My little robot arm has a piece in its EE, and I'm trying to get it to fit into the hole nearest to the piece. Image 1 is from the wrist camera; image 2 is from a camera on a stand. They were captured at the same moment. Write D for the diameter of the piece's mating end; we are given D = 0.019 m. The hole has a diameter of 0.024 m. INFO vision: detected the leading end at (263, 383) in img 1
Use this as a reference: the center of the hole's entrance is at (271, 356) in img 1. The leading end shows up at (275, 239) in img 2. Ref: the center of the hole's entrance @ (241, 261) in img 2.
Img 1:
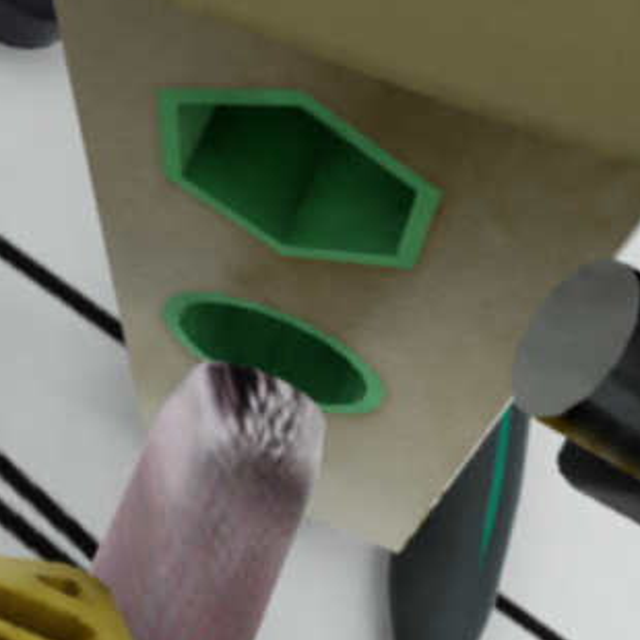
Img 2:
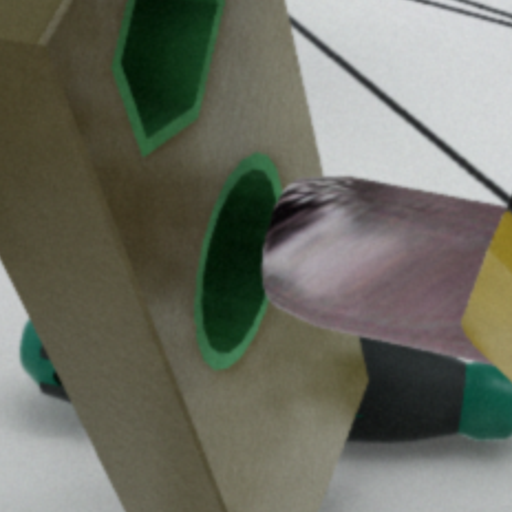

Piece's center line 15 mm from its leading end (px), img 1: (213, 504)
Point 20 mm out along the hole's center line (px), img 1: (204, 508)
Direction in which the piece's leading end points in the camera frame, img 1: [0.38, -0.88, 0.29]
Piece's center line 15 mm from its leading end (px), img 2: (389, 262)
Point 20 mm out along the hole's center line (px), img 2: (388, 292)
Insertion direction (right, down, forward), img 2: [-0.94, -0.19, 0.28]
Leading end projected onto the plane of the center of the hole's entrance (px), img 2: (236, 231)
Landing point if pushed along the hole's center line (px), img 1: (280, 343)
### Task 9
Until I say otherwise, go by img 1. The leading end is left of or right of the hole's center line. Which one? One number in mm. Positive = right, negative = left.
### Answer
0.5
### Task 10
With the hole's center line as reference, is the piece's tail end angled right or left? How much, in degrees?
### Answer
Right, 1°
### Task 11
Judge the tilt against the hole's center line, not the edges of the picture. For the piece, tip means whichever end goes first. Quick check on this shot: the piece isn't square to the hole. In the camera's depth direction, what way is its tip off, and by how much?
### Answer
Toward the camera, 2°
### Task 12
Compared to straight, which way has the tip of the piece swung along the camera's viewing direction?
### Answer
Toward the camera
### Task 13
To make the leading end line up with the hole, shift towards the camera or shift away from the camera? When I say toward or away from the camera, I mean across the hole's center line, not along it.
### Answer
Away
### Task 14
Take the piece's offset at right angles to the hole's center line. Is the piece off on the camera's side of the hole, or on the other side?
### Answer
the camera's side
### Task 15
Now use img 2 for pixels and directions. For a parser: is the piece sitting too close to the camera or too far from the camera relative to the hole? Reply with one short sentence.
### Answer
It is too close to the camera.
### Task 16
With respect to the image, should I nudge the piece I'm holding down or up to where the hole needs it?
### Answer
down
